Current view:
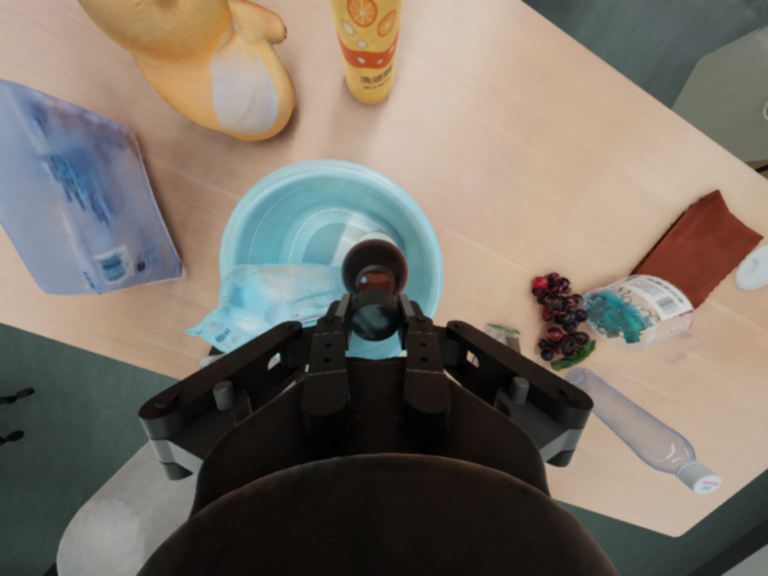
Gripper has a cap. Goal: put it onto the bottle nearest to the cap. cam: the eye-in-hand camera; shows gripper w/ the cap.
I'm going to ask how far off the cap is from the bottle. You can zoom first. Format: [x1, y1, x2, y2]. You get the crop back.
[310, 230, 430, 350]
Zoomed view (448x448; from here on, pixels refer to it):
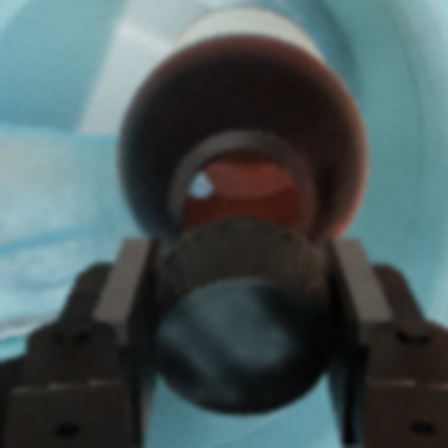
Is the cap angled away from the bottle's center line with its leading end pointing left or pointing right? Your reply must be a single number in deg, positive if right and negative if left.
-1
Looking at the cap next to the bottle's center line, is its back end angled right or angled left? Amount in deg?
1° right
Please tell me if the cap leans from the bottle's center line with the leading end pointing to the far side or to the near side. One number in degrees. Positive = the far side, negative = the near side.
-14
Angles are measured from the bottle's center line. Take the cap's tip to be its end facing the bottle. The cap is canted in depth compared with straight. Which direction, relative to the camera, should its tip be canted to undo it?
Away from the camera
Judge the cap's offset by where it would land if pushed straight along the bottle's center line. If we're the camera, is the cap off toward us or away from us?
away from us
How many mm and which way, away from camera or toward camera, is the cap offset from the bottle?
5.3 mm away from the camera.
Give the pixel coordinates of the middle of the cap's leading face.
(242, 289)
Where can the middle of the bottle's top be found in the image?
(242, 203)
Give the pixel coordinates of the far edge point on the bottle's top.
(241, 272)
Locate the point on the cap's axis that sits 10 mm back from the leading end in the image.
(242, 324)
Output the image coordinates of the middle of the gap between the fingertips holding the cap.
(242, 299)
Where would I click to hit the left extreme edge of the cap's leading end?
(156, 288)
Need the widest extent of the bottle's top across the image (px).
148
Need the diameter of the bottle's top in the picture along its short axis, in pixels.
140
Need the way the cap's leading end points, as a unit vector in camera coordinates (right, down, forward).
[-0.03, -0.52, 0.85]
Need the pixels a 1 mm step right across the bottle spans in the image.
4.6
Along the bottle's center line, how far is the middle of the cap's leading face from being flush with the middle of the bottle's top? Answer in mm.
Hard to tell at this size: about 33 to 53 mm. A closer look would settle it.
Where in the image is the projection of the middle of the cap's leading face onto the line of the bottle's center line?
(241, 261)
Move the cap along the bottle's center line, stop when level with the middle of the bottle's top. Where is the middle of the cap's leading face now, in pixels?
(243, 226)
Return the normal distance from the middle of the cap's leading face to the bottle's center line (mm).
5.3
